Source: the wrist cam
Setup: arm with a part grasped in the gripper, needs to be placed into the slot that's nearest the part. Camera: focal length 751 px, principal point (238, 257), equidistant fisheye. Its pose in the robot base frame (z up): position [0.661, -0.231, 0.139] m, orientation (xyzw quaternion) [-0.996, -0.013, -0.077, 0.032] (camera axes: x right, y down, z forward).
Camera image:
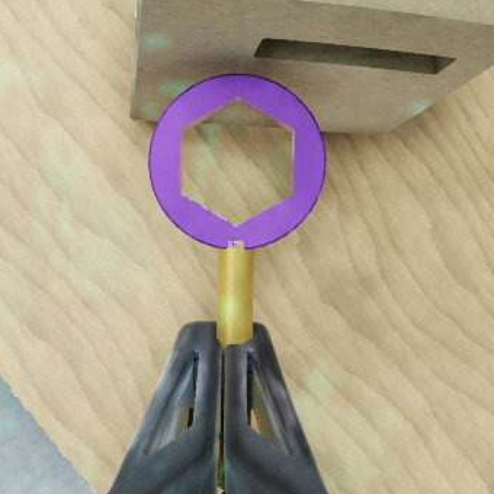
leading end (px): (239, 76)
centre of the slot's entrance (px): (355, 56)
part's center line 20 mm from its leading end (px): (235, 234)
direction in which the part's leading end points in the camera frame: [0.02, -1.00, -0.05]
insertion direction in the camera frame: [0.02, -1.00, 0.07]
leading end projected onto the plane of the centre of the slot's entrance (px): (239, 62)
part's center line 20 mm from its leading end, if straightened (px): (235, 233)
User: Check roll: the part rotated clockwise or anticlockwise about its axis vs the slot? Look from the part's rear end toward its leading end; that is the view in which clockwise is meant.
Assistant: anticlockwise
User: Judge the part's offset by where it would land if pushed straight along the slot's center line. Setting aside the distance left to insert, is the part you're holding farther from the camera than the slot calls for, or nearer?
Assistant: Farther
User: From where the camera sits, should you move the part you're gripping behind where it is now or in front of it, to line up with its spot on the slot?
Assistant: In front
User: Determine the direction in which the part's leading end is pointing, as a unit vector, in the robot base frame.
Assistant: [-0.02, 0.99, 0.11]
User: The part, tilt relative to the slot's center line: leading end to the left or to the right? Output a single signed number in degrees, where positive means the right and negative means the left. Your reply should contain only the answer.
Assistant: 0
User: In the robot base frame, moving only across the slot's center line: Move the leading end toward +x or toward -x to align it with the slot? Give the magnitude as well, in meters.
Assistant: 0.0136 m +x
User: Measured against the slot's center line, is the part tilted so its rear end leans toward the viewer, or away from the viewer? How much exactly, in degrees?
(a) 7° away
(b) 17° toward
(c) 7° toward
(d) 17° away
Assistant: a
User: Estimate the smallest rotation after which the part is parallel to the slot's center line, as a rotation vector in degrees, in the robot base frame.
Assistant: [-6, 0, -1]
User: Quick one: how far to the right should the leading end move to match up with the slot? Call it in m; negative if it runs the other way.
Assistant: 0.0145
